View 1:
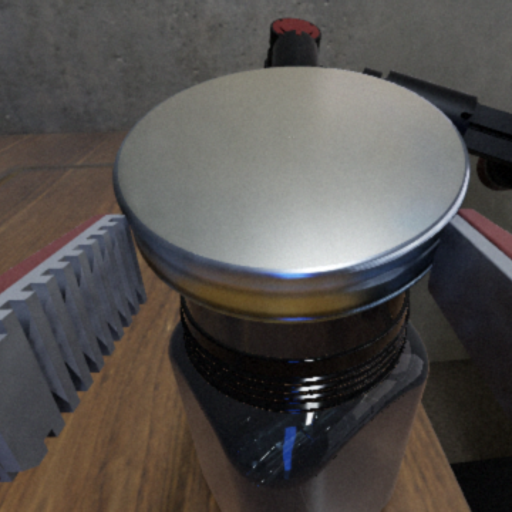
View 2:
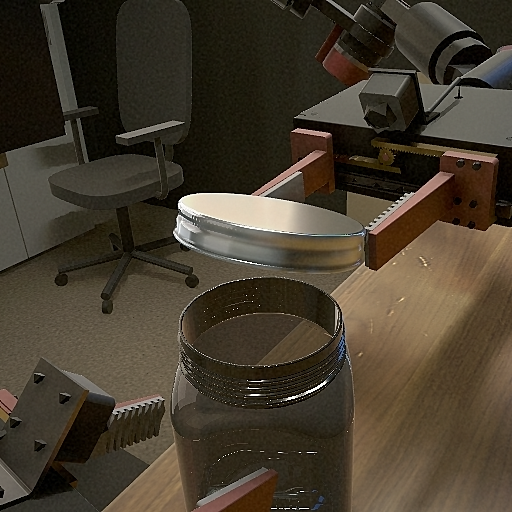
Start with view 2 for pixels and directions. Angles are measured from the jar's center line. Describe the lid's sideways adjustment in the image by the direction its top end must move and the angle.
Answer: Left, 12°
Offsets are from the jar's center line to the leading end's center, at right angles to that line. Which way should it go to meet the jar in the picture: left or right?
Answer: Left
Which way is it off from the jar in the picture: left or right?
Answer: Right
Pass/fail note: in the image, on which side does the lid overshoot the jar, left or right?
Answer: Right
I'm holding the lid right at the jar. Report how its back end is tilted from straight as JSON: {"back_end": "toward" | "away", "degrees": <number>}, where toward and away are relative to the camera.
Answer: {"back_end": "away", "degrees": 12}
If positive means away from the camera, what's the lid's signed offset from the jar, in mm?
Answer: +5.8 mm
